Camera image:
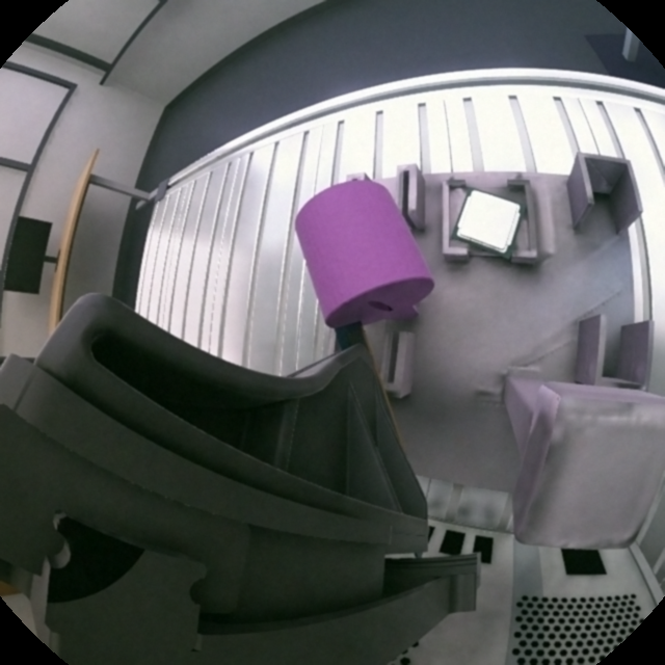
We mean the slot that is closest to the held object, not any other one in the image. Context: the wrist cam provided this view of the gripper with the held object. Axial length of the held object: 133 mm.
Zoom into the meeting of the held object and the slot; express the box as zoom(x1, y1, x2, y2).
zoom(260, 250, 430, 420)
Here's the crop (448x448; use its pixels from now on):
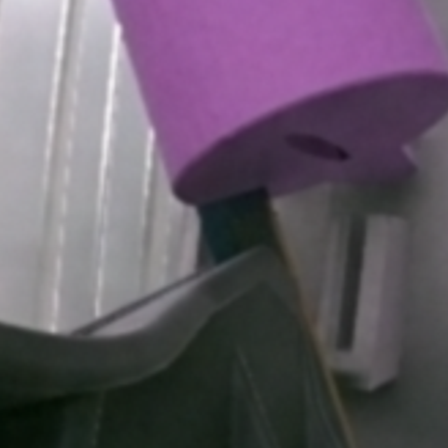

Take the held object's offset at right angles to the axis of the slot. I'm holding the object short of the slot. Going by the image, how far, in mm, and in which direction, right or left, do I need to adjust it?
17.1 mm, right

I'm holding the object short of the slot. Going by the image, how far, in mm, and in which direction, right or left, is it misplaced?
17.1 mm, left

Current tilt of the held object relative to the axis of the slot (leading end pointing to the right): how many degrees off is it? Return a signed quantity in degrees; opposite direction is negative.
0

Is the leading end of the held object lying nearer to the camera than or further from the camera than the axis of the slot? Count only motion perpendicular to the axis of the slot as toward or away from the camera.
nearer

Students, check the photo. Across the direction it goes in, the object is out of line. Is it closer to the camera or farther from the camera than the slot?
Closer

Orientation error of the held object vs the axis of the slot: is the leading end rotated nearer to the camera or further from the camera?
nearer

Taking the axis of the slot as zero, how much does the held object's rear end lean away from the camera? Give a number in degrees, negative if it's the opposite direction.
13
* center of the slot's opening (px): x=320, y=148
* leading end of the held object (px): x=233, y=195
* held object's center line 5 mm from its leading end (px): x=243, y=222
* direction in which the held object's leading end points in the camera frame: [-0.34, -0.94, 0.02]
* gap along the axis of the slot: 3.9 mm
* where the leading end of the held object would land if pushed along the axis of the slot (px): x=226, y=174
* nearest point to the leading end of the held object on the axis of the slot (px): x=327, y=168
